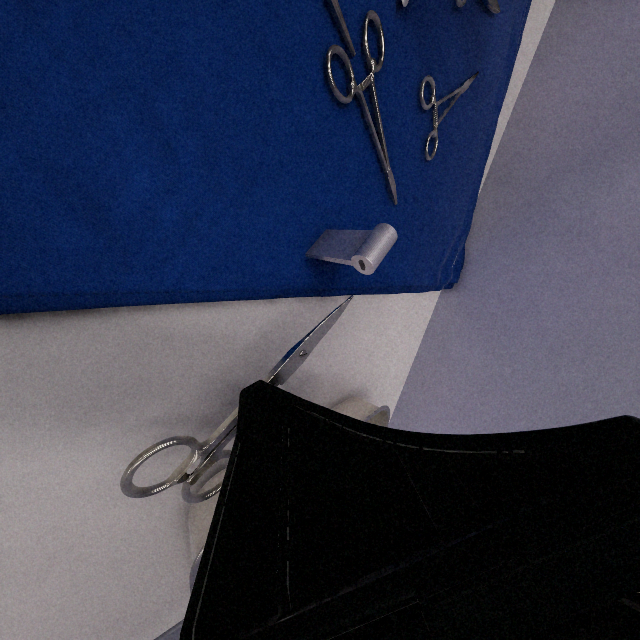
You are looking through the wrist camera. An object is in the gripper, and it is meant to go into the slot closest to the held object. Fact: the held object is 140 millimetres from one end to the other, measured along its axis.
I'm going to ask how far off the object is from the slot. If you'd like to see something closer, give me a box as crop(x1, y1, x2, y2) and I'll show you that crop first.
crop(300, 220, 410, 330)
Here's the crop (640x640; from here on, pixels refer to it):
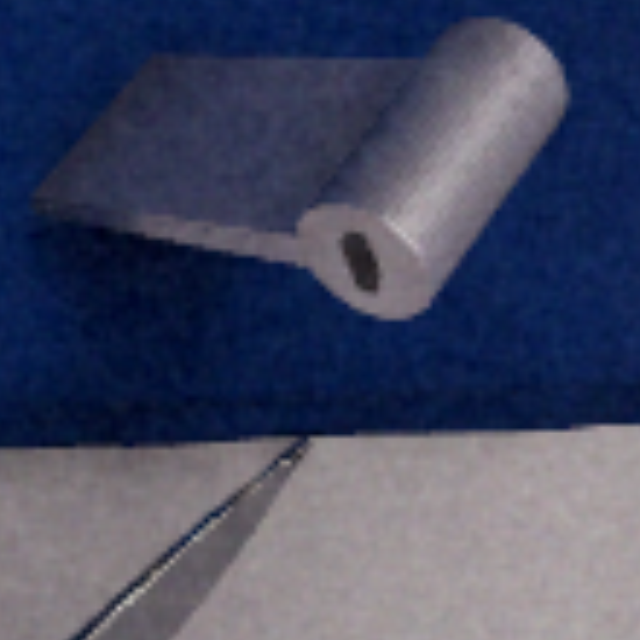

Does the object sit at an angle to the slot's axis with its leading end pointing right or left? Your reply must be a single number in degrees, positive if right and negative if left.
6

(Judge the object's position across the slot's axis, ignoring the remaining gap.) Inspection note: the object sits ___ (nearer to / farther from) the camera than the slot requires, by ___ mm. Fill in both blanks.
Nearer to, 3.9 mm

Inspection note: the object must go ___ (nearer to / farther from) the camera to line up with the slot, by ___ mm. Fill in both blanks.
Farther from, 3.9 mm
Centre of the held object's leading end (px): (308, 440)
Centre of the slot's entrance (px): (362, 263)
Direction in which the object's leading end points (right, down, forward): [0.67, -0.71, 0.24]
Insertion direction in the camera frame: [0.58, -0.77, 0.27]
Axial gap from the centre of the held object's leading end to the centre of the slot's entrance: 23.7 mm
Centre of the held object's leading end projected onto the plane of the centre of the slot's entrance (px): (422, 282)
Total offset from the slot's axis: 7.7 mm
